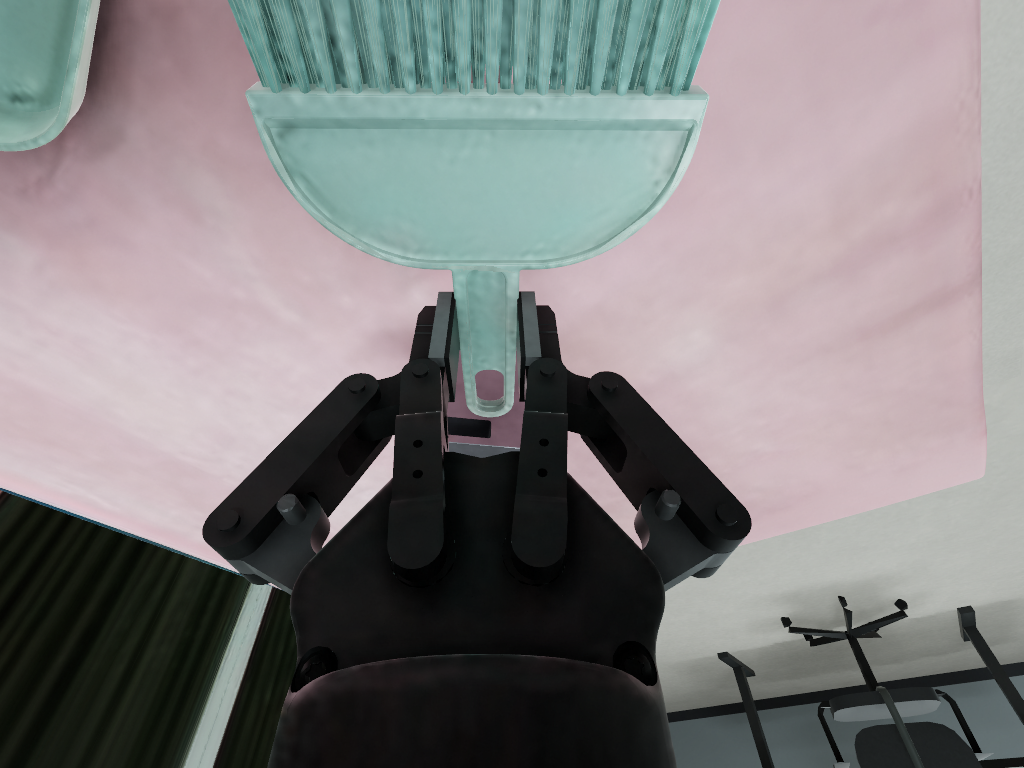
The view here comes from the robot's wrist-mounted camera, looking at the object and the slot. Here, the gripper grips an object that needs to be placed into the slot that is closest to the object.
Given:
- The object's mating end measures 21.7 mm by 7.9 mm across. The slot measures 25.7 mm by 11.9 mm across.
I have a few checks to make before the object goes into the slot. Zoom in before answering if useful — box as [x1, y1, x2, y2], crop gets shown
[360, 250, 610, 500]
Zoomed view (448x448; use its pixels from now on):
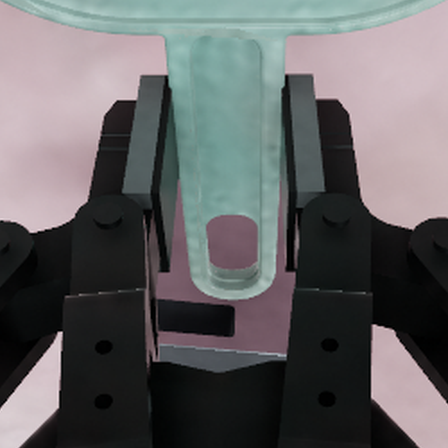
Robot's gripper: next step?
Swing the object's rear end 9° right, pivoting on its leading end. Move the object 10 mm left and 11 mm away from the camera. Then push it straight in.
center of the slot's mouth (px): [191, 317]
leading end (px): [233, 290]
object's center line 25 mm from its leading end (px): [231, 222]
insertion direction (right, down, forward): [-0.16, 0.69, 0.70]
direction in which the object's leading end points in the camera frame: [-0.01, 0.69, 0.72]
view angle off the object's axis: 41°
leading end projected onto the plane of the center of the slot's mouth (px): [221, 352]
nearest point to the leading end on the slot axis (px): [200, 254]
